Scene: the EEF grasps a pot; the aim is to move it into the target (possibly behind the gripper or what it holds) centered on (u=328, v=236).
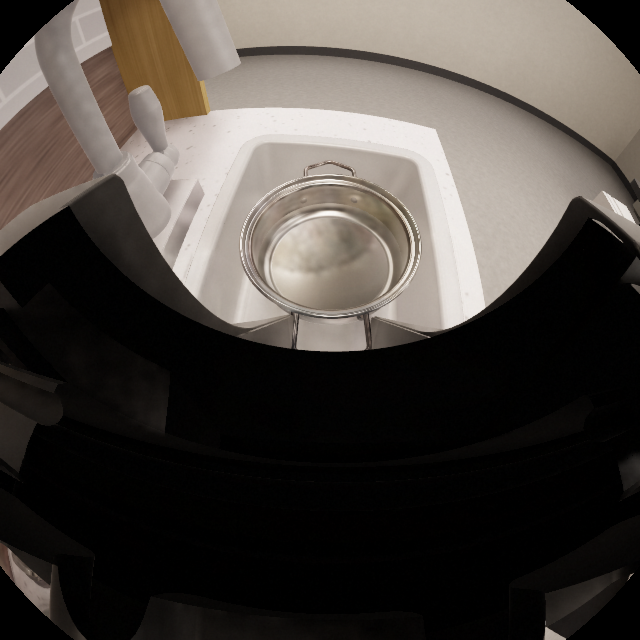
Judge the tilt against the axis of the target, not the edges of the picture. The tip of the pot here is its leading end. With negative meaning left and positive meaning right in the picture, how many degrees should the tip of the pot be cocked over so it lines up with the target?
-3.5°
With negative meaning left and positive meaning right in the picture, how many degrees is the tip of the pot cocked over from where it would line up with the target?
3.5°
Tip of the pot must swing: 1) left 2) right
1
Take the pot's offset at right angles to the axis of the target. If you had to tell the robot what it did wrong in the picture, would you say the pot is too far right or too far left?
I'd say it's too far right.
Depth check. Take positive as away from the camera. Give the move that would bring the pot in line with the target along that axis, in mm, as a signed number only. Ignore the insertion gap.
+23.5
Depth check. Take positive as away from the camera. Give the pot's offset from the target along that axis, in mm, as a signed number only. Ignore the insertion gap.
-23.5
